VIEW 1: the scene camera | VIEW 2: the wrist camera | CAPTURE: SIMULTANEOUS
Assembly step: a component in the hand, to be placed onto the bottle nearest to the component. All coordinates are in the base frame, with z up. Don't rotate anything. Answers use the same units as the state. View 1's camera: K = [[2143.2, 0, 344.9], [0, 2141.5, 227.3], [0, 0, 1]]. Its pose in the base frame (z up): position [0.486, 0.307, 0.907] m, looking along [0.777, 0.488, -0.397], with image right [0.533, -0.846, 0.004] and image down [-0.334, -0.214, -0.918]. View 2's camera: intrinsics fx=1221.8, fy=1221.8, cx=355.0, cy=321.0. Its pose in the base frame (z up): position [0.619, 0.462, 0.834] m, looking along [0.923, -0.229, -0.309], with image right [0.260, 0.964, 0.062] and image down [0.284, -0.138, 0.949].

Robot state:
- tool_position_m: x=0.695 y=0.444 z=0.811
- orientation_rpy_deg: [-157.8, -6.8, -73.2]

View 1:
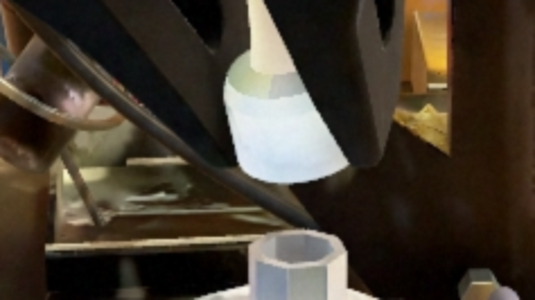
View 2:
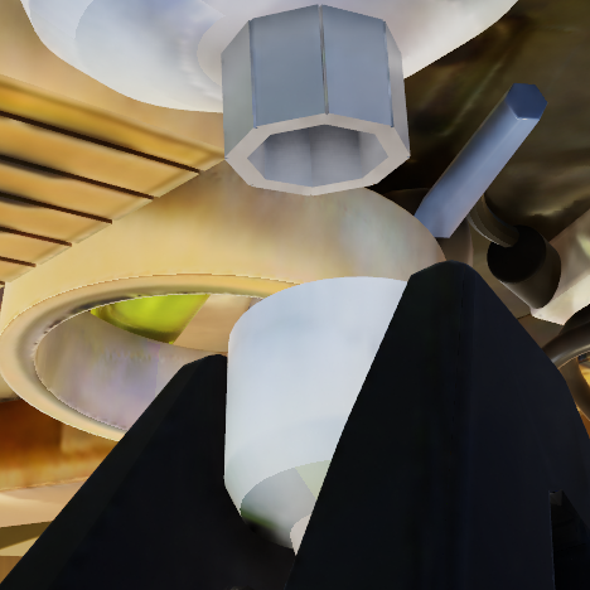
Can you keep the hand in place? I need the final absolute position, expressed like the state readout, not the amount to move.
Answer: x=0.695 y=0.444 z=0.811

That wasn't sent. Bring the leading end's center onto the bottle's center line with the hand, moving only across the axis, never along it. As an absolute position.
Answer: x=0.692 y=0.443 z=0.811
